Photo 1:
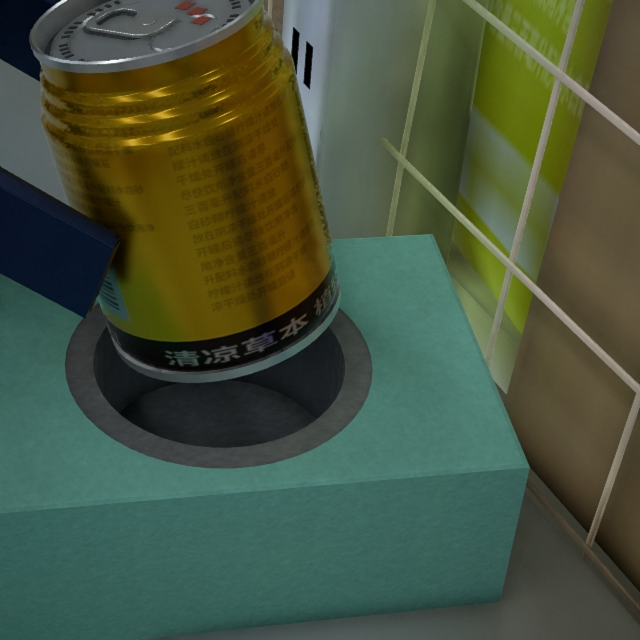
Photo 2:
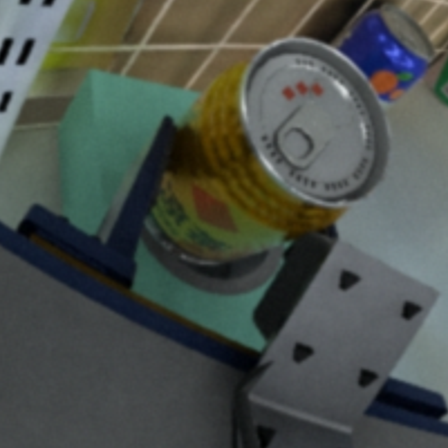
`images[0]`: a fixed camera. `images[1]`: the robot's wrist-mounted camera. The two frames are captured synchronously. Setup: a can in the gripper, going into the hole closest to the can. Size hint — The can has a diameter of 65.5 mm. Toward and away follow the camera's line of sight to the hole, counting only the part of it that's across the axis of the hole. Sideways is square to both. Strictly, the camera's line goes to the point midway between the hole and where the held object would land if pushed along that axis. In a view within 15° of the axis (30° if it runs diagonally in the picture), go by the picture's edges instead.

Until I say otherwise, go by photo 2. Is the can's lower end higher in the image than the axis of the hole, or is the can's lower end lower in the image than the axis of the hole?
Higher

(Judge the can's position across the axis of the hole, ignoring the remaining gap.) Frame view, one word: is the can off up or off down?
up

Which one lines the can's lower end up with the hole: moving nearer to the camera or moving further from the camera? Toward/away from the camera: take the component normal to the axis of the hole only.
Further

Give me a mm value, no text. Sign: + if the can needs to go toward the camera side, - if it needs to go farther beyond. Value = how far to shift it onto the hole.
-5.2

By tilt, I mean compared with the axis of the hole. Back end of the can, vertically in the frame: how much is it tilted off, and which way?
5.9°, down

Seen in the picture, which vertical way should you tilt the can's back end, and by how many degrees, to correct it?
Up, 5.9°

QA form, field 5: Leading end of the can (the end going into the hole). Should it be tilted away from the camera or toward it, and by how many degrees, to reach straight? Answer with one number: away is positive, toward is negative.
-14.3°

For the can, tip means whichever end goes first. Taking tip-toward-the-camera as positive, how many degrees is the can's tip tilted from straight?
-14.3 degrees
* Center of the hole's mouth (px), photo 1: (220, 360)
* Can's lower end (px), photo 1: (226, 311)
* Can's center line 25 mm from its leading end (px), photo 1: (206, 236)
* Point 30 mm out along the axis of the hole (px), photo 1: (223, 274)
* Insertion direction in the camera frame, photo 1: [-0.07, 0.77, 0.63]
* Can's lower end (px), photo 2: (204, 194)
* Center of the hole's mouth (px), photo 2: (211, 210)
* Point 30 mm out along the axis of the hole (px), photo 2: (245, 179)
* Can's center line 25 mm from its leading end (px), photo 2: (229, 178)
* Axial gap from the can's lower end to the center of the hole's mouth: 10.0 mm
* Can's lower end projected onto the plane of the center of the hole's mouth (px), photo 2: (193, 204)
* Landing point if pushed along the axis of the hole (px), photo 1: (225, 339)
